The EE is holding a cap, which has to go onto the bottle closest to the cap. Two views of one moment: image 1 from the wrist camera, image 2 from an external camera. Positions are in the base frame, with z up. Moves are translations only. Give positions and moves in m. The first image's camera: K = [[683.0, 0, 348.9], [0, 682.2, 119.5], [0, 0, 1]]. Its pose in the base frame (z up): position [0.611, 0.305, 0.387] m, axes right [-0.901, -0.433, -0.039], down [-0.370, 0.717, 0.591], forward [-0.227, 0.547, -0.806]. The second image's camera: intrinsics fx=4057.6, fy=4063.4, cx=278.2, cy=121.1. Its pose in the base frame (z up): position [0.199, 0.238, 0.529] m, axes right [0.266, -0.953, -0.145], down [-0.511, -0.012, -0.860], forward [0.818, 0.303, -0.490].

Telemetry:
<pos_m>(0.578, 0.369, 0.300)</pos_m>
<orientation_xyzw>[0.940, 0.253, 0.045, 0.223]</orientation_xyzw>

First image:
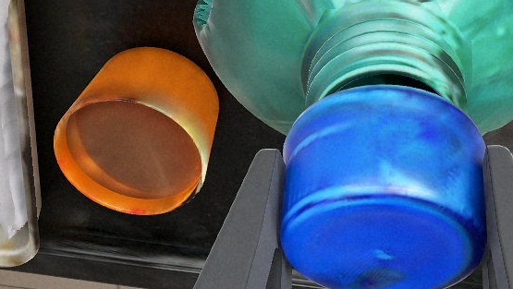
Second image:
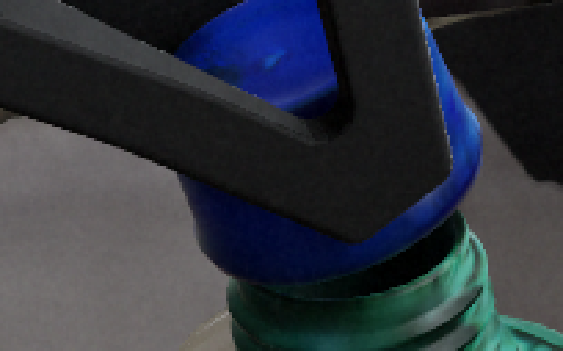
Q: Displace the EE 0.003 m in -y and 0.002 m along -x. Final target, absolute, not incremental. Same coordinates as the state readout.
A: (0.576, 0.366, 0.300)

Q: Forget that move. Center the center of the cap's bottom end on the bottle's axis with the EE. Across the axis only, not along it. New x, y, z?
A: (0.578, 0.369, 0.300)
